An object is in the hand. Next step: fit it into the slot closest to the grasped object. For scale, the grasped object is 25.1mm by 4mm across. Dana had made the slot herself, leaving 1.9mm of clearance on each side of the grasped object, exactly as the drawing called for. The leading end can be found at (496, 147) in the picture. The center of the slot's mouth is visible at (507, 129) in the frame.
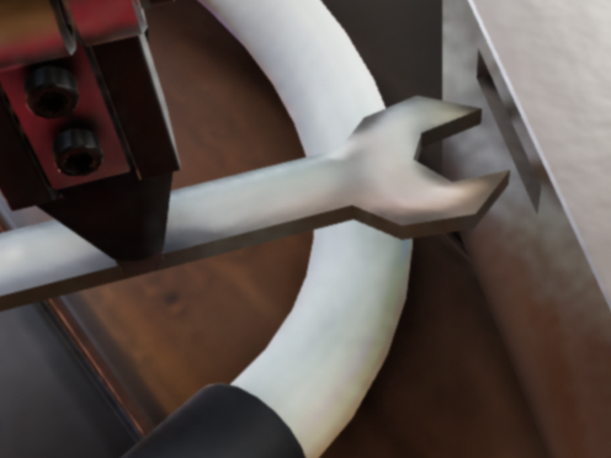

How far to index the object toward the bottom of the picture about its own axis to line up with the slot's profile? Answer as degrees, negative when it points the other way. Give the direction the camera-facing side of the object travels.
1

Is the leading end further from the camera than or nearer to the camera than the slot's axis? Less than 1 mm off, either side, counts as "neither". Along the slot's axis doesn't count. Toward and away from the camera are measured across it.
further

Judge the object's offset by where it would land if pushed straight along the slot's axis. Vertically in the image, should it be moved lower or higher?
Higher

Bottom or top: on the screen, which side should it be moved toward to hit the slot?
top

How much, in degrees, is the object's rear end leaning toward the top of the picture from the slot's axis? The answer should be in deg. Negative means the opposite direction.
1
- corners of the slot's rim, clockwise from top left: (478, 47), (541, 187), (537, 215), (476, 78)
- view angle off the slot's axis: 76°
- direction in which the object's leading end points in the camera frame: [0.96, -0.25, 0.15]
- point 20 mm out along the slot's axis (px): (385, 161)
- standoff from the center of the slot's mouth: 1.6 mm
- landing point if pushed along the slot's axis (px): (505, 144)
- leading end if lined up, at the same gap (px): (497, 132)
